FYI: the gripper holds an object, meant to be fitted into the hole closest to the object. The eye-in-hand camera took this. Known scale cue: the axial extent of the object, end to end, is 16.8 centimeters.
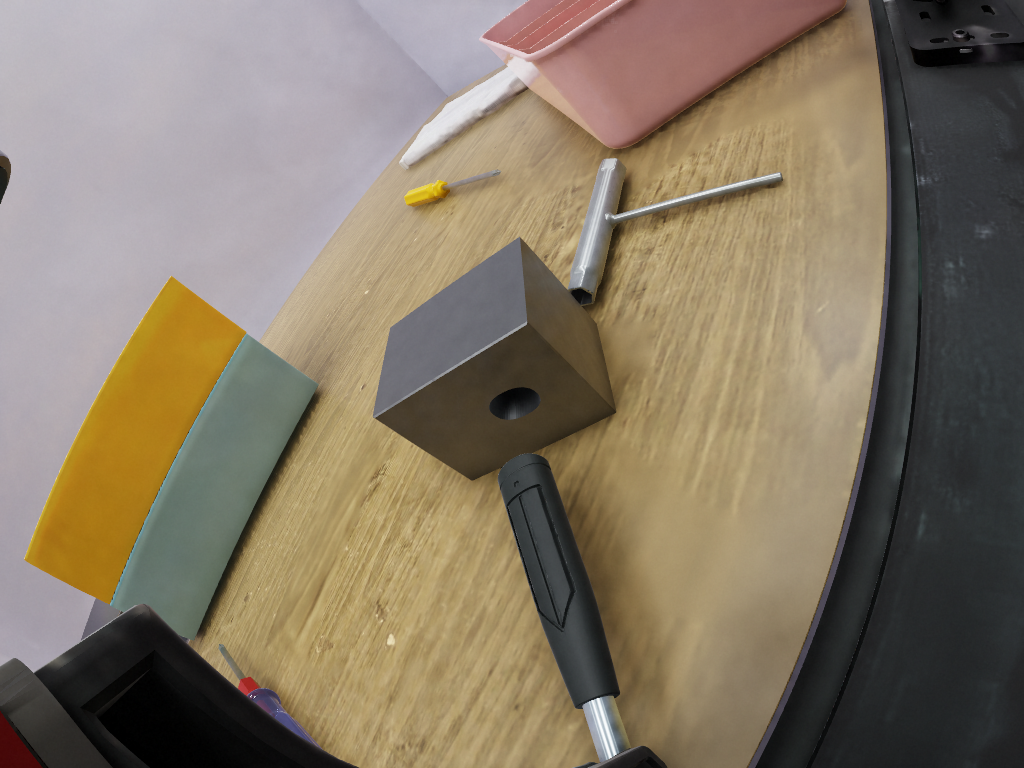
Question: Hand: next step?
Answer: Tilt the object's back end 11° to the left and 6° further from the camera, pivoting on its leading end. Shift the object 1 mm to the left and 7 mm nearer to the camera. Then slide it straight in.
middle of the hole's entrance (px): (514, 404)
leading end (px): (521, 467)
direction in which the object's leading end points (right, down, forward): [-0.22, -0.63, 0.74]

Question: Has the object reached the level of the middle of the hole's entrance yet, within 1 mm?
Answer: no
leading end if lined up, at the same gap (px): (517, 456)
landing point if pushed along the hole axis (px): (519, 415)
